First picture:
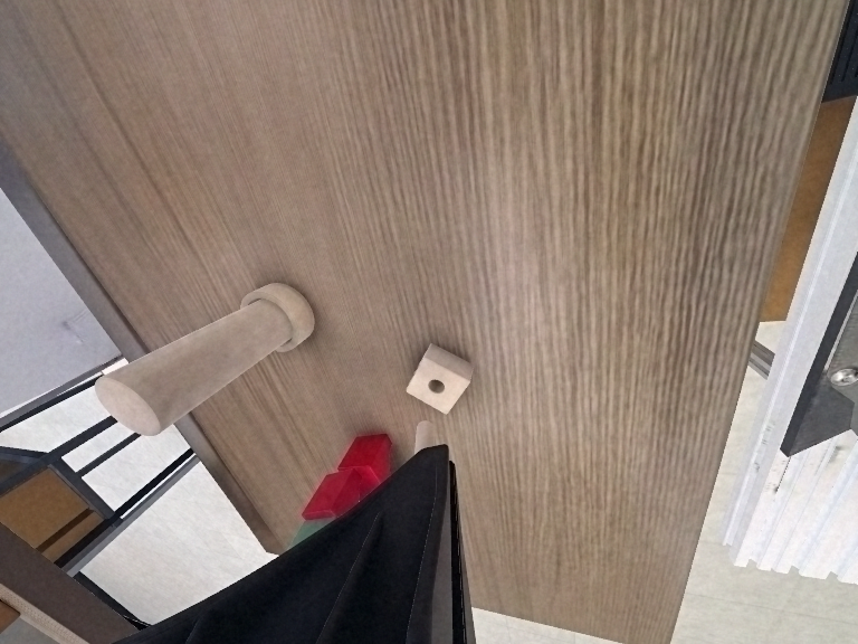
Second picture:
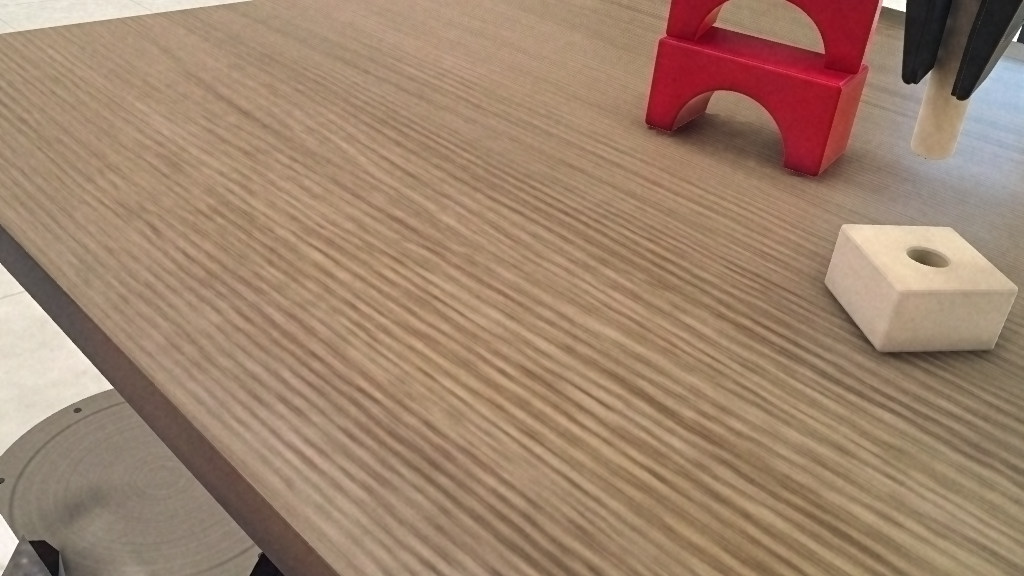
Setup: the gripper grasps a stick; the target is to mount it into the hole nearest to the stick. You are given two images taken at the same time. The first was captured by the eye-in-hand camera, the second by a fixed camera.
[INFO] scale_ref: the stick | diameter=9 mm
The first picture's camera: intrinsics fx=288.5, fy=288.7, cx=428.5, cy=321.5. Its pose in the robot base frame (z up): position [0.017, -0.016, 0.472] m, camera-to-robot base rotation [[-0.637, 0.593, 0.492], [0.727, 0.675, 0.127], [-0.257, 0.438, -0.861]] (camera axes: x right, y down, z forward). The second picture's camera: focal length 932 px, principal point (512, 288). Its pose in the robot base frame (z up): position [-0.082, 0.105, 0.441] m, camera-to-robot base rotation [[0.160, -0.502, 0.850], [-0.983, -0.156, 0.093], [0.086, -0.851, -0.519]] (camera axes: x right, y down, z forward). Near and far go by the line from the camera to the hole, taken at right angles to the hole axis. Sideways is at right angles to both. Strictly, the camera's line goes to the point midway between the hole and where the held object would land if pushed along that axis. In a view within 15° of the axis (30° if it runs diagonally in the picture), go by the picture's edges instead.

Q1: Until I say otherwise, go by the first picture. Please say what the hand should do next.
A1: Swing the stick's back end 12° left and 9° to the far side, pivoting on its leading end. Move the stick 2 mm left and 8 mm to the near side. Then push it straight in.

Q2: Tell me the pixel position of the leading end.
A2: (425, 427)

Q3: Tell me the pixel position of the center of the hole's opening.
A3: (436, 386)

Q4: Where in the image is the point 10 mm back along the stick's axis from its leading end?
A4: (424, 442)

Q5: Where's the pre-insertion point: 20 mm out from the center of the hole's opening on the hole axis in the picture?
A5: (426, 411)

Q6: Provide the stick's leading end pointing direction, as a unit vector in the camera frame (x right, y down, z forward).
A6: [0.02, -0.36, 0.93]

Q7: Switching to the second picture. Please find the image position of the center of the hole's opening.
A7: (928, 255)

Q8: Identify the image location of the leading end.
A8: (931, 149)

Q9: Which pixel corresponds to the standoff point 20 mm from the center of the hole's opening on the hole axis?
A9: (958, 175)

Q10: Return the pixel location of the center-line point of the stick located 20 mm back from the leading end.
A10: (955, 68)

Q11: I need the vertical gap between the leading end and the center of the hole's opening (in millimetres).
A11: 23 mm

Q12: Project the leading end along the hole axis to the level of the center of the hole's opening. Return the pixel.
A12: (900, 240)

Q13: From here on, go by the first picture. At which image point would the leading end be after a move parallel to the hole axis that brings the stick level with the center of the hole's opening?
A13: (436, 397)
